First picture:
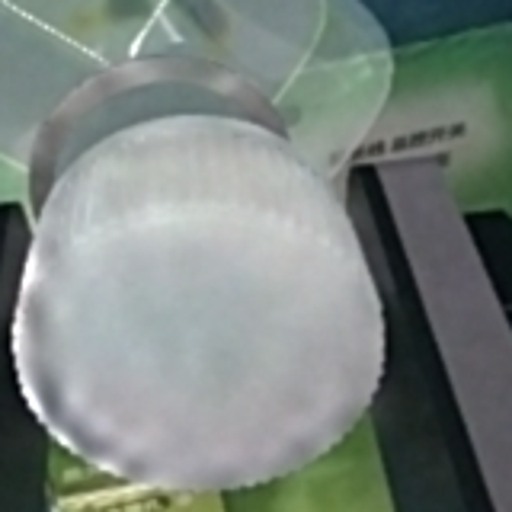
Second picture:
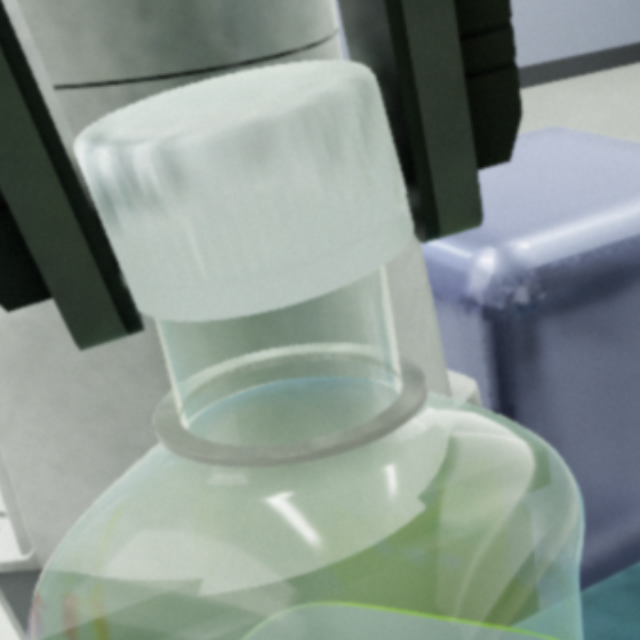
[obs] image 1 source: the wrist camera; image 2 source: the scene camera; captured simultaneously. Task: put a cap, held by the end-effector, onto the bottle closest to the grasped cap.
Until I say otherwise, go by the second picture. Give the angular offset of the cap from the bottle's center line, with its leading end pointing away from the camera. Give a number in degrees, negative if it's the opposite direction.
+1
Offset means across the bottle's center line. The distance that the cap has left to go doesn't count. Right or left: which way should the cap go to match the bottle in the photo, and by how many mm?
Left, 0.9 mm
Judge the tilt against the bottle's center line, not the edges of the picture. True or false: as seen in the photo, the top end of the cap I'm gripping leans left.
True
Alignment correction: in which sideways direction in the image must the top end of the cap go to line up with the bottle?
Right
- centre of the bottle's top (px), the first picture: (161, 186)
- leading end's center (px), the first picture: (189, 258)
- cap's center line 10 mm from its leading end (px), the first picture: (192, 315)
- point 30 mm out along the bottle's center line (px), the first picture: (202, 337)
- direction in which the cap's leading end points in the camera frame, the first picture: [0.08, -0.51, 0.85]
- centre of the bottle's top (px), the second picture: (291, 394)
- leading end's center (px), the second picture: (274, 259)
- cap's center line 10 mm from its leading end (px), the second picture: (245, 171)
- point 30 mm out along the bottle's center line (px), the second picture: (241, 134)
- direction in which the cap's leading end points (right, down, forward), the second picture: [0.18, 0.83, 0.52]
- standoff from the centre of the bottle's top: 16.3 mm
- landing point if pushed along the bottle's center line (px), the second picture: (299, 393)
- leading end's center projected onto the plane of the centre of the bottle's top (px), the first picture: (169, 187)
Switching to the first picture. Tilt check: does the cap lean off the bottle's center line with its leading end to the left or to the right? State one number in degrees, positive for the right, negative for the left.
+7
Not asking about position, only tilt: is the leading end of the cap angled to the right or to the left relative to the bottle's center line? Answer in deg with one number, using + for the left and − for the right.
-7
